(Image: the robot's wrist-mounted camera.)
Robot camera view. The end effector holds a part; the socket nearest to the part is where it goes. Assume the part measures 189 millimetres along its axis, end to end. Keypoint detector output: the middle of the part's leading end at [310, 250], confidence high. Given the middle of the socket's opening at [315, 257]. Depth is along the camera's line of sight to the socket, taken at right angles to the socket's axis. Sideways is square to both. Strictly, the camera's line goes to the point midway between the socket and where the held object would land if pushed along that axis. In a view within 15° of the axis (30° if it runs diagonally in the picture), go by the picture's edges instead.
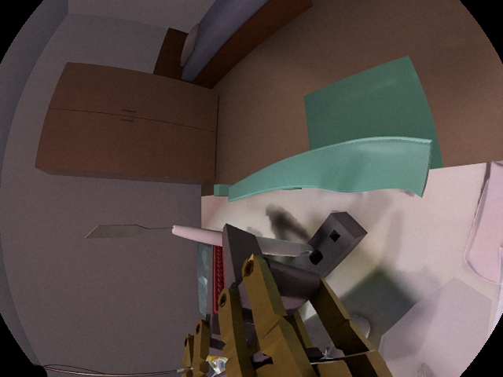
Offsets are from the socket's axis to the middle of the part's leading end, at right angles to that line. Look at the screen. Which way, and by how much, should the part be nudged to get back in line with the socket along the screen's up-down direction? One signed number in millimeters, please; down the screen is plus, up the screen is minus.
+8.5 mm
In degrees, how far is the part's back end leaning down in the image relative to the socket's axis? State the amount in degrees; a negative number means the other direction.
-13
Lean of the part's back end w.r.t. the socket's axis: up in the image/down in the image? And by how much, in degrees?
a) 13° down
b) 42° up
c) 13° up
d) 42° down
c
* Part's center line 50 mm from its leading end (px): [276, 247]
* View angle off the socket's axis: 36°
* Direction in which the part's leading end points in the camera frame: [0.79, 0.28, 0.55]
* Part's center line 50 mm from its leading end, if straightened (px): [276, 260]
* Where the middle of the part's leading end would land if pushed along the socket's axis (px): [312, 250]
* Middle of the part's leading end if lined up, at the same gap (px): [313, 258]
